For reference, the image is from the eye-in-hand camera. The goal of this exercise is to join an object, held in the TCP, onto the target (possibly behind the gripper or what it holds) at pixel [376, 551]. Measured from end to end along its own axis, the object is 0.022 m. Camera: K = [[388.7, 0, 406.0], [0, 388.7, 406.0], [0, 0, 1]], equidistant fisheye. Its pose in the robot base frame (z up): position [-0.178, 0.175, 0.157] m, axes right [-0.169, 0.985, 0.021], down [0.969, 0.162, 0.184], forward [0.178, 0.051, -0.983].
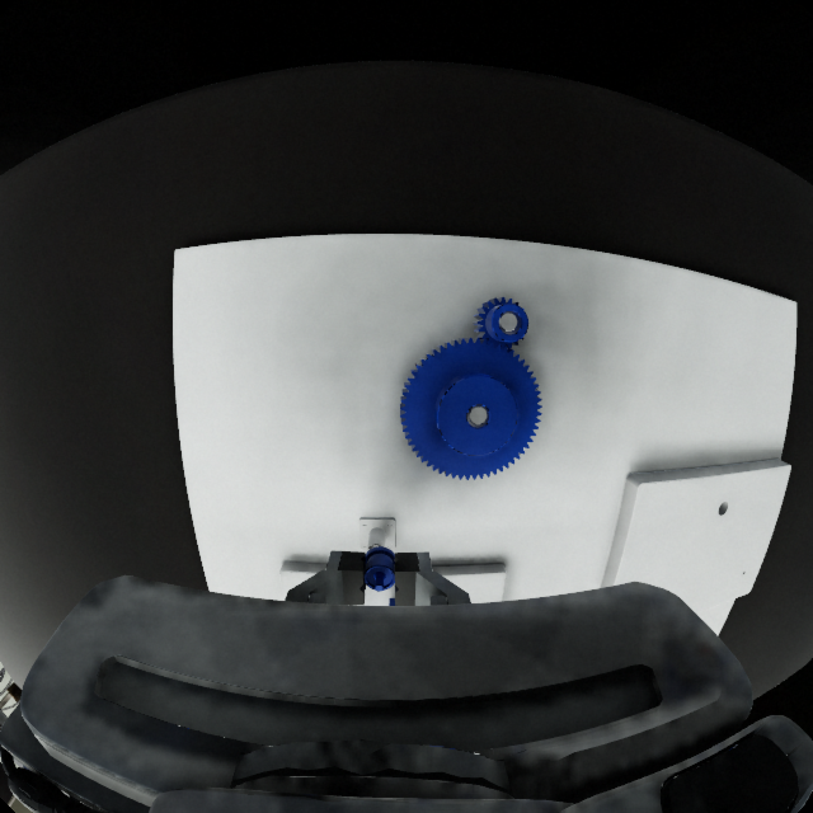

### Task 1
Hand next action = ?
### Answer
Move the object 2.3 mm to the left and 1.5 mm nearer to the camera. Then push it straight on.
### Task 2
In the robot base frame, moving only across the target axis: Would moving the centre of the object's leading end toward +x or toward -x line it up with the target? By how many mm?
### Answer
-x, 1.3 mm
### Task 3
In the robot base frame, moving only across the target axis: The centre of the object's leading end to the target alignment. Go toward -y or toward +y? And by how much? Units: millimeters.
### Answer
-y, 2.4 mm
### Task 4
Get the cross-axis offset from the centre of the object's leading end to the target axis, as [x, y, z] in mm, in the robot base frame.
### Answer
[-1.3, -2.4, 0.0]
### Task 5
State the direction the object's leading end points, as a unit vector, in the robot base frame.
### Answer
[0.03, -0.01, -1.00]
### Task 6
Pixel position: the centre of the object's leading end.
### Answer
(380, 559)
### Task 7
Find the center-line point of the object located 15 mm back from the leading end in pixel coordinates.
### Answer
(379, 578)
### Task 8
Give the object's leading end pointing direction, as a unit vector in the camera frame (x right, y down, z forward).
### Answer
[-0.04, -0.16, 0.99]
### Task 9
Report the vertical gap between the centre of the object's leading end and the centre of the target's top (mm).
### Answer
4.8 mm
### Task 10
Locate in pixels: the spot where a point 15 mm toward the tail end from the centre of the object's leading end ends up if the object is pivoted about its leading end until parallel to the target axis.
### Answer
(379, 579)
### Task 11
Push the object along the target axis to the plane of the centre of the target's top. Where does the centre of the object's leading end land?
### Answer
(380, 554)
